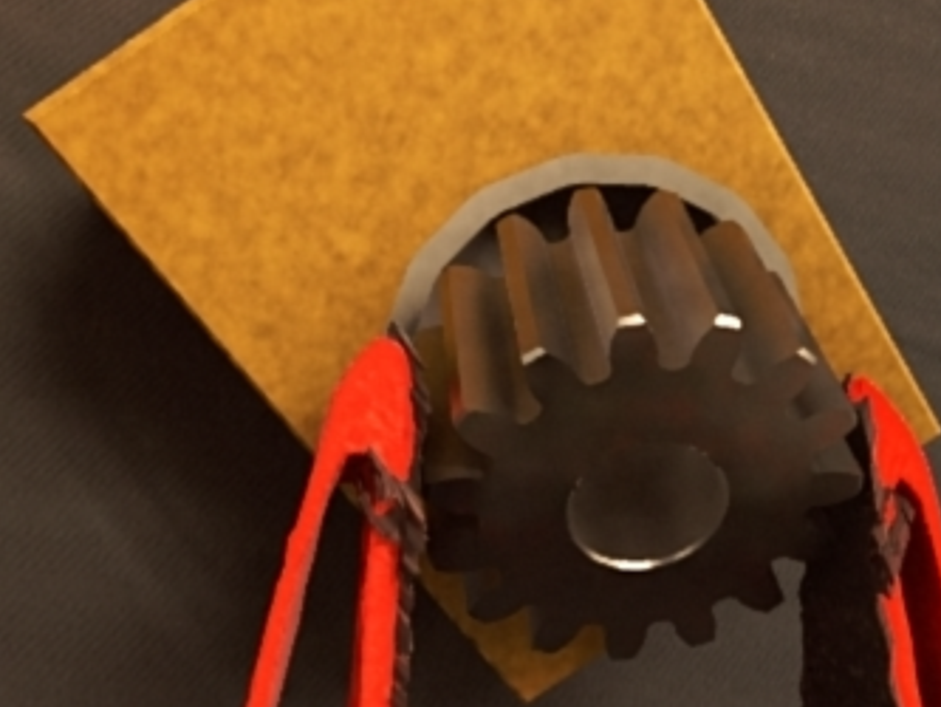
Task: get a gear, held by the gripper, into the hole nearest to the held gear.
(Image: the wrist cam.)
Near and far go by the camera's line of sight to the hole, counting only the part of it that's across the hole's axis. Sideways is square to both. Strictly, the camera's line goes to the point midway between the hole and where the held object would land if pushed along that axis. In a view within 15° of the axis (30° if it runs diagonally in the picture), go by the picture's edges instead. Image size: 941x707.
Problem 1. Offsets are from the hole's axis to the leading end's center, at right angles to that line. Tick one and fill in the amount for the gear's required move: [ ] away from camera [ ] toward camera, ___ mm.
Away from camera, 3.7 mm
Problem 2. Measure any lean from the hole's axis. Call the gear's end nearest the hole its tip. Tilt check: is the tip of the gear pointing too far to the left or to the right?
right
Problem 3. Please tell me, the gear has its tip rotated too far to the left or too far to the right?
Too far to the right.
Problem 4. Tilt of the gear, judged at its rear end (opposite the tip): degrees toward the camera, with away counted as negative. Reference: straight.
-10.6°
